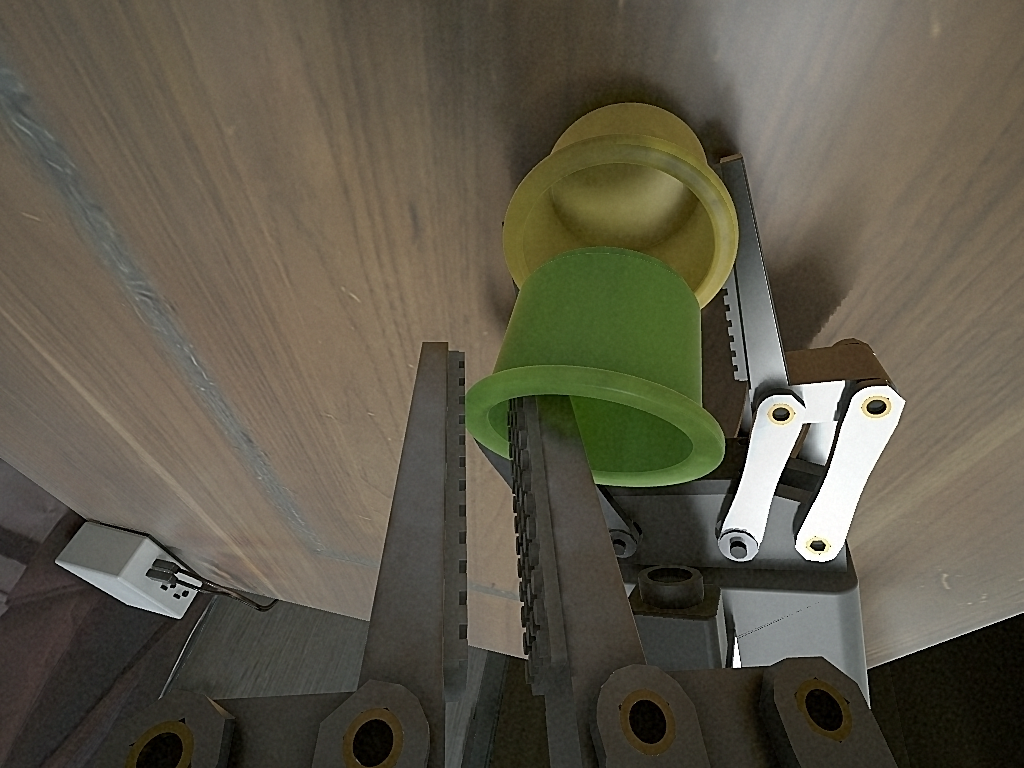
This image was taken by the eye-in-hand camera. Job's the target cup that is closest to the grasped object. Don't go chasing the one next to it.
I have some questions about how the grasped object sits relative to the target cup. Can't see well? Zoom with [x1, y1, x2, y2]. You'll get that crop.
[380, 30, 830, 480]
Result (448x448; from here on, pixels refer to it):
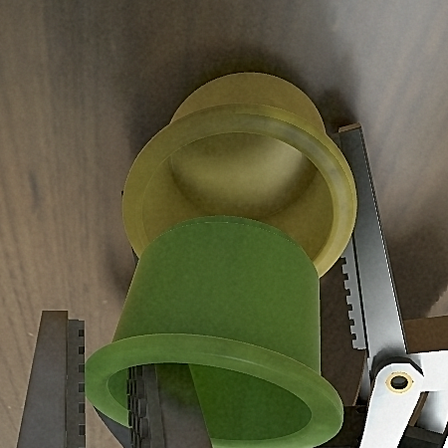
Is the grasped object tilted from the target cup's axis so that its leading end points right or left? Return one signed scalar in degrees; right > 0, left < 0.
1
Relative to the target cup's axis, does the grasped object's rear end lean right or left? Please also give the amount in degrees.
left, 1 degree
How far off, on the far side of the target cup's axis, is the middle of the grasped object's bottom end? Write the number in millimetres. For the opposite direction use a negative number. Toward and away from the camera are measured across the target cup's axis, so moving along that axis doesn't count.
2
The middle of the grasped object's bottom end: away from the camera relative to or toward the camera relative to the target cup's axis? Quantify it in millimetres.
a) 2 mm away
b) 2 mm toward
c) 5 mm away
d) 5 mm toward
a
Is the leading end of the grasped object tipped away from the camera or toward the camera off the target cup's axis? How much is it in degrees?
toward, 13 degrees
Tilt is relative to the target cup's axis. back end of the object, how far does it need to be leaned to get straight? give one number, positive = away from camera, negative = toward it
-13°
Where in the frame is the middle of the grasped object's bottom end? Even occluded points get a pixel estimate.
(226, 271)
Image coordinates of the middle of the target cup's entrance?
(232, 224)
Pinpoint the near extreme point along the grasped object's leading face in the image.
(234, 215)
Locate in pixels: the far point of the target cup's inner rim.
(223, 293)
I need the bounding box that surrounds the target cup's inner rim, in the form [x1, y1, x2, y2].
[139, 133, 333, 293]
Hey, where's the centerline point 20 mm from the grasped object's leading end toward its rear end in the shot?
(214, 349)
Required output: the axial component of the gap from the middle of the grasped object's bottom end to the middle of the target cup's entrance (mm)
15 mm
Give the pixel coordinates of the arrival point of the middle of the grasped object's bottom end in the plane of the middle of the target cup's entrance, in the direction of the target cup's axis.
(232, 231)
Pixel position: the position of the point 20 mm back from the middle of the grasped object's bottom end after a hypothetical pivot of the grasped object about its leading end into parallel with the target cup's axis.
(217, 336)
